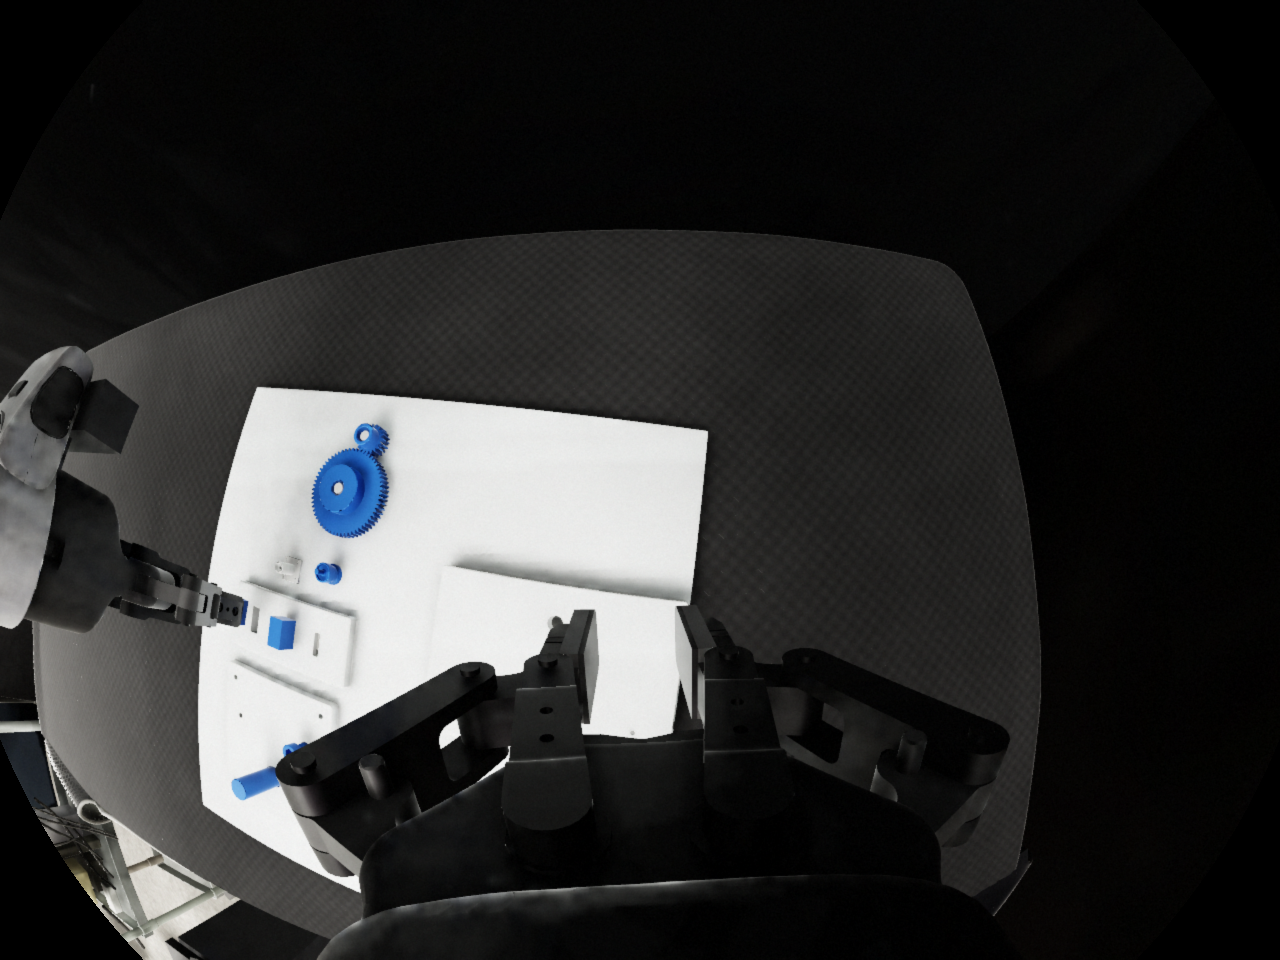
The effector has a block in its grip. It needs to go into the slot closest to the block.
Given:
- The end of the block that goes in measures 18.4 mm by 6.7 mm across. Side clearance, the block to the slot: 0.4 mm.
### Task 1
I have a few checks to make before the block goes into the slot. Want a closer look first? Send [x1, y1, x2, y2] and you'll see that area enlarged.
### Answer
[190, 570, 290, 670]
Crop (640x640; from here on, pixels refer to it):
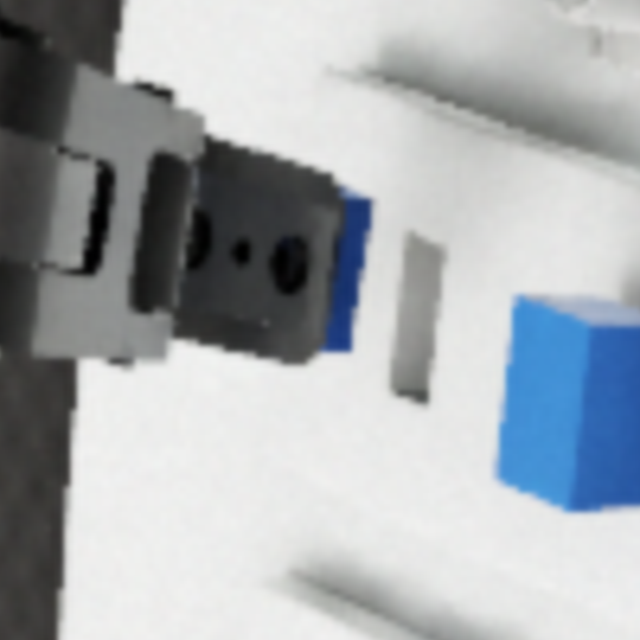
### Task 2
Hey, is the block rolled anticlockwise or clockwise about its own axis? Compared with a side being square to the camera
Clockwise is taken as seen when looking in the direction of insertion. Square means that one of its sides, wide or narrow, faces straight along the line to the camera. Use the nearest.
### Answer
clockwise
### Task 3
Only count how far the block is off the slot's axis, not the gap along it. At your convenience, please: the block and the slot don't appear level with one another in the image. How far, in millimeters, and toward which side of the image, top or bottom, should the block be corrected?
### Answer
Toward the bottom, 6 mm
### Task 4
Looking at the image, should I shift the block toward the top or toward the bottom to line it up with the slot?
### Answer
Shift it toward the bottom of the image.
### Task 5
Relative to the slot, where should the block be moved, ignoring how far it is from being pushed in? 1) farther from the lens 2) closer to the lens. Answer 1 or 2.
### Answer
2
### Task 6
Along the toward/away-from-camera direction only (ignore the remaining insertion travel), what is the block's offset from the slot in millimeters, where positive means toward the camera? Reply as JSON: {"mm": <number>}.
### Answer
{"mm": -3}
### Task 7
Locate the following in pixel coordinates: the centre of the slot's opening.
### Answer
[415, 319]
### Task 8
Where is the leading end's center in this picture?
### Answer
[344, 266]
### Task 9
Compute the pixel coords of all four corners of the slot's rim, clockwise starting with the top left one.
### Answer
[404, 232], [444, 247], [428, 407], [387, 390]
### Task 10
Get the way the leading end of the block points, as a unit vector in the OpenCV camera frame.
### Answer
[-0.03, 0.25, 0.97]
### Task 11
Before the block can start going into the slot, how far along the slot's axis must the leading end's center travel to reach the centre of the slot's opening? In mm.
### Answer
10 mm
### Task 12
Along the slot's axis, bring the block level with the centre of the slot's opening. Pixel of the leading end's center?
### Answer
[400, 270]
